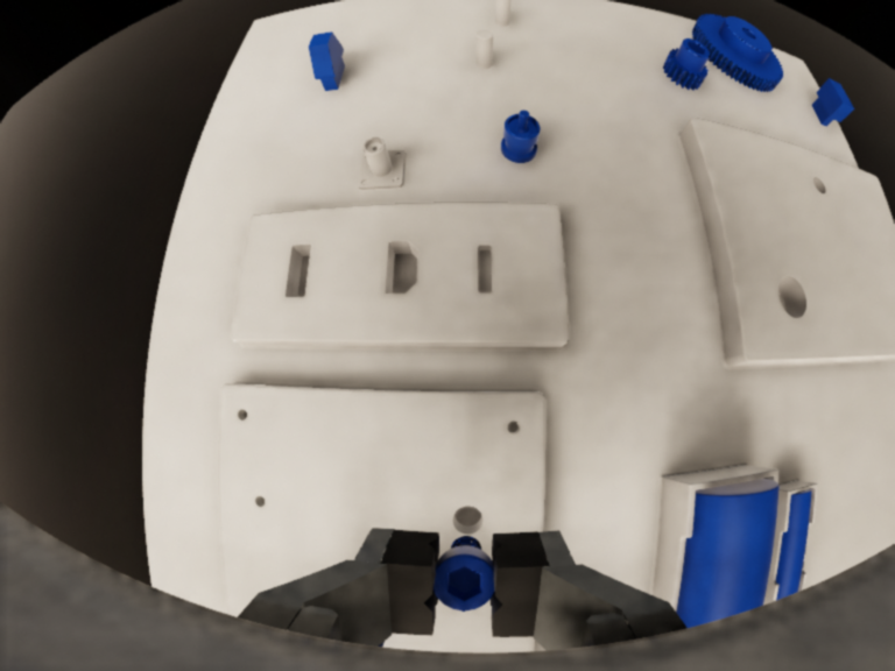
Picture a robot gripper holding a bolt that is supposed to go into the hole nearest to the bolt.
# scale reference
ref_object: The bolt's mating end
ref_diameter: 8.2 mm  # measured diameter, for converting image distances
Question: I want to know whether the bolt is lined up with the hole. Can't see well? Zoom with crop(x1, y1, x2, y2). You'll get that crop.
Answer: crop(400, 470, 550, 620)
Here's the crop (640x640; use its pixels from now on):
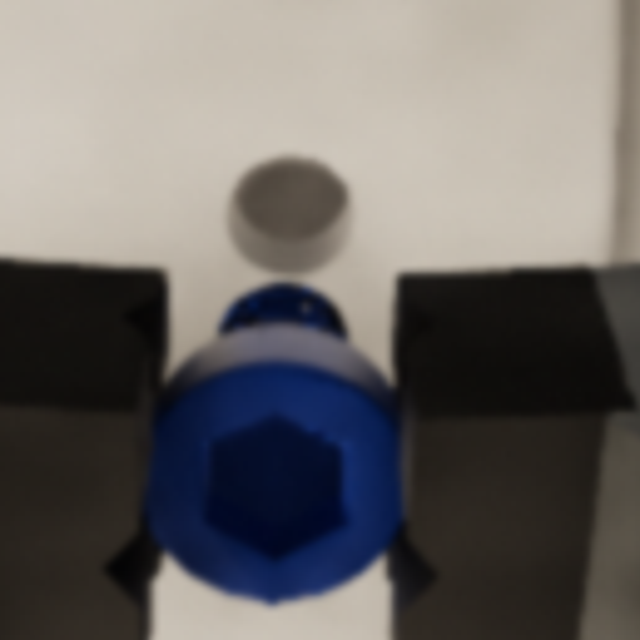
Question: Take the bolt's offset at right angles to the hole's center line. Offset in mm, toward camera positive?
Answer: -4 mm
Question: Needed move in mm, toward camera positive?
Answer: 4 mm
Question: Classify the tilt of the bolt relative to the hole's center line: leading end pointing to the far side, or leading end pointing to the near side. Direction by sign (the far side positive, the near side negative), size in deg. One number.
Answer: 4
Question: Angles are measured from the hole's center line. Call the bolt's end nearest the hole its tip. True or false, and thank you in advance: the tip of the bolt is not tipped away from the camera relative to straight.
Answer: False
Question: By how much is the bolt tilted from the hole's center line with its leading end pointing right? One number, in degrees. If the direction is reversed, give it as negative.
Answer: 0
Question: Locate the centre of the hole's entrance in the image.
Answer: [290, 216]
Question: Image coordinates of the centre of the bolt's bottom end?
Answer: [282, 342]
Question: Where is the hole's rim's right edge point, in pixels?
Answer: [353, 216]
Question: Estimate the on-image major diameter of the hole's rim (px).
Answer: 125 px
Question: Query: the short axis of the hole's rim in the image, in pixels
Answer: 116 px
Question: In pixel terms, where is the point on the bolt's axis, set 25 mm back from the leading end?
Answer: [276, 467]
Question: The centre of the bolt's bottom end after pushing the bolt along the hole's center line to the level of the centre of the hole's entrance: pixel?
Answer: [284, 267]
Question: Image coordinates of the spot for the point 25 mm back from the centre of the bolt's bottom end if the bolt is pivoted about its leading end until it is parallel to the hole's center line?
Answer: [277, 499]
